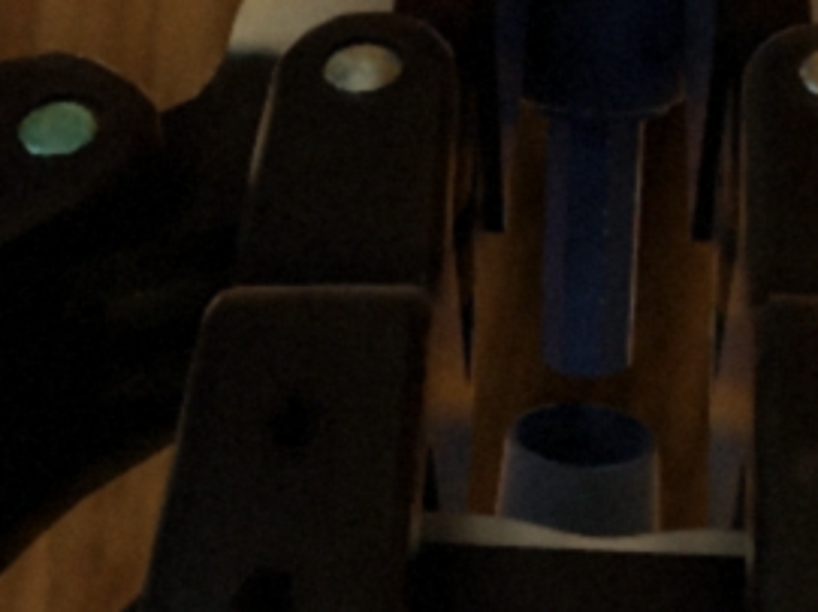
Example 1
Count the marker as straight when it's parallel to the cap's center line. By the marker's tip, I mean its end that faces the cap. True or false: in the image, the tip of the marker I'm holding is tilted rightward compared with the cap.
True
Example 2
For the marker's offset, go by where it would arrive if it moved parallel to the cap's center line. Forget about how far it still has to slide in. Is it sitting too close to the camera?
No
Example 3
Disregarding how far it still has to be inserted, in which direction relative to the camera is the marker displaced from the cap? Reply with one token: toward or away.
away
